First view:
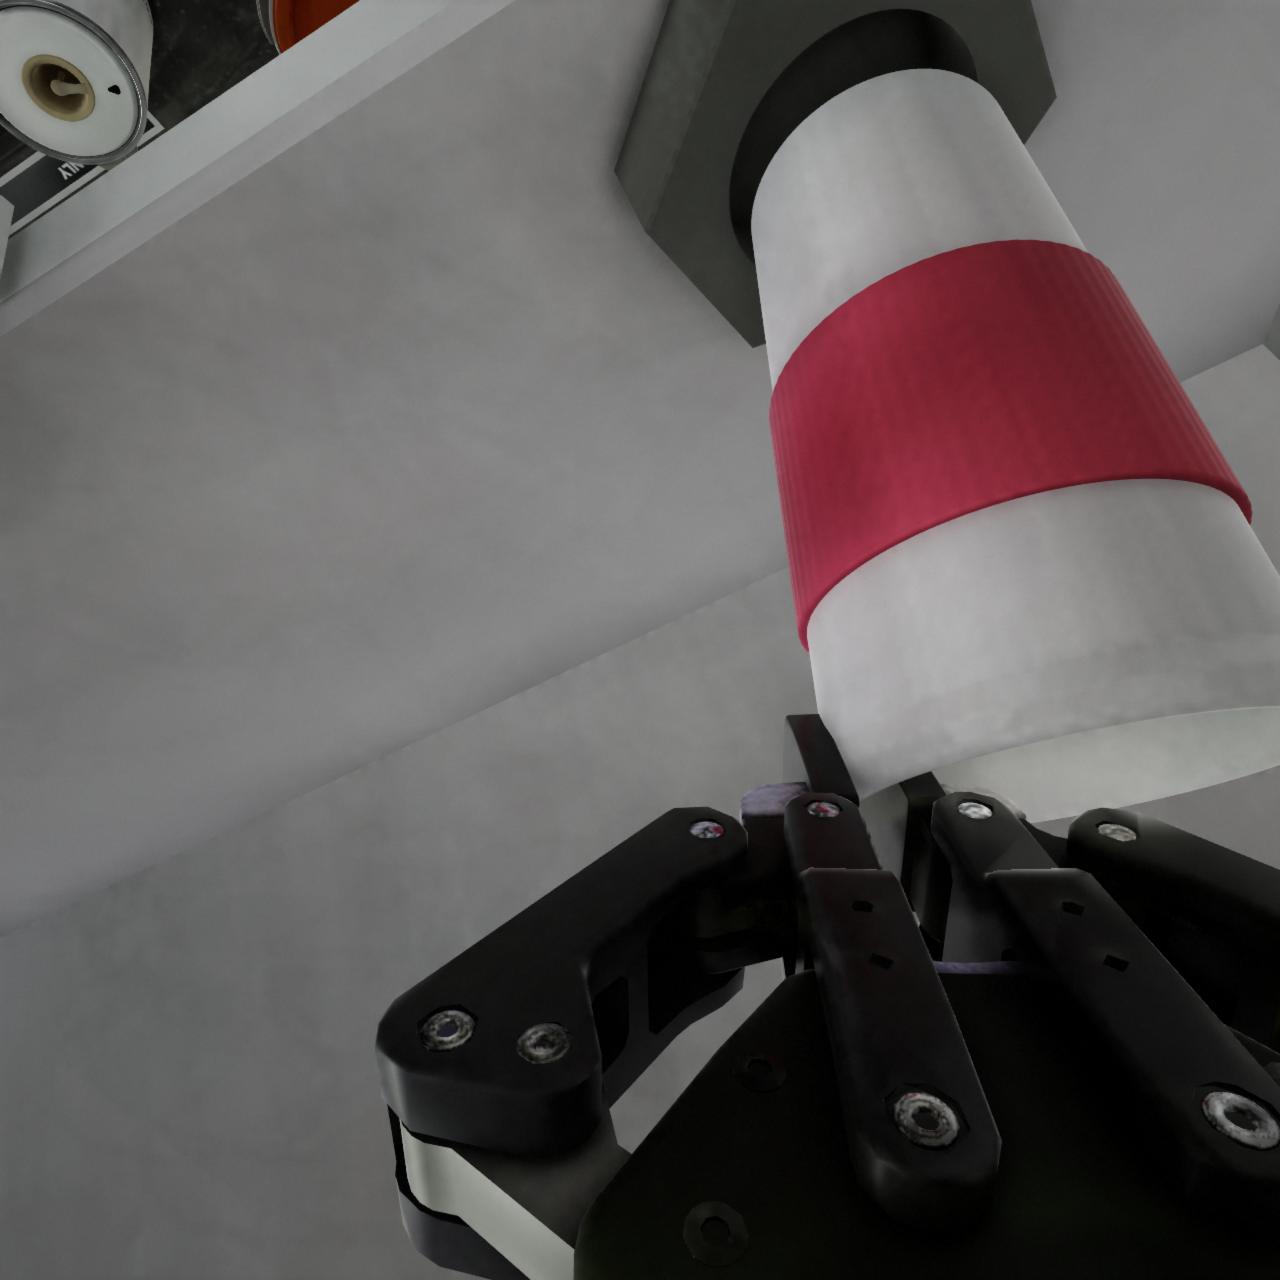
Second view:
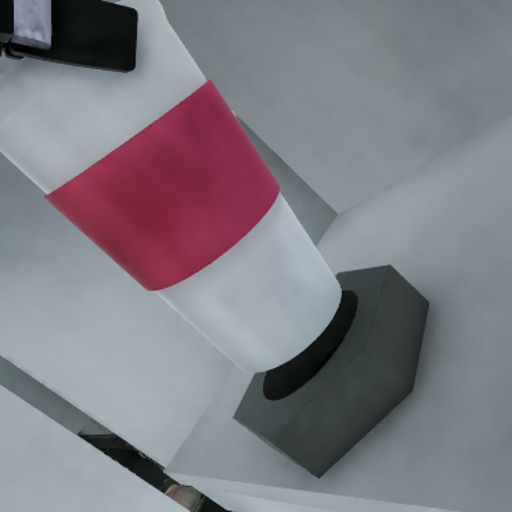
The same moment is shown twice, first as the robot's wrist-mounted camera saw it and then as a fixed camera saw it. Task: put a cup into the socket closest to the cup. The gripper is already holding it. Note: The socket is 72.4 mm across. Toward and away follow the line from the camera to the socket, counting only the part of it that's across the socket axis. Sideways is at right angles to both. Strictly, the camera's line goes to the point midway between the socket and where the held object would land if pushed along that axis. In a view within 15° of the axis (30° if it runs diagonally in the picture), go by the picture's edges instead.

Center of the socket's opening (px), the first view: [852, 164]
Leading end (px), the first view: [875, 199]
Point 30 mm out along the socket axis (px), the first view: [900, 225]
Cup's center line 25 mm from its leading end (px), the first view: [897, 266]
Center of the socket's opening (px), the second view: [309, 342]
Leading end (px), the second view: [288, 322]
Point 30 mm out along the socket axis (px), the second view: [268, 307]
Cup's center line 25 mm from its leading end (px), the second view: [260, 289]
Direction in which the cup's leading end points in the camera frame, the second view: [0.52, 0.75, 0.40]
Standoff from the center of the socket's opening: 16.1 mm
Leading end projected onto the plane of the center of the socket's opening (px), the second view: [310, 341]
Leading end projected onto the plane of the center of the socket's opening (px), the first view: [850, 168]

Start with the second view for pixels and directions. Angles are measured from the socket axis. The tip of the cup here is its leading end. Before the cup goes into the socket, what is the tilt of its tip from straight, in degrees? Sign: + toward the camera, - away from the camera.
-10°

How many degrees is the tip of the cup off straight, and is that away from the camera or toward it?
10°, away from the camera

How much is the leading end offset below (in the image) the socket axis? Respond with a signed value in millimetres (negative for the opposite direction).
-0.8

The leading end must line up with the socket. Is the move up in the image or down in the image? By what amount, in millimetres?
0.8 mm down

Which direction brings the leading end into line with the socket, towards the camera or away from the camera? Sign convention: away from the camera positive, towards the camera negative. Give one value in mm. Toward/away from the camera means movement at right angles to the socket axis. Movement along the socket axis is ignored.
0.3

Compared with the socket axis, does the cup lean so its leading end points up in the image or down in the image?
Down

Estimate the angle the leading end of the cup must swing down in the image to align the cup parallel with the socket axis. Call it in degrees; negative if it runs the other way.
-8
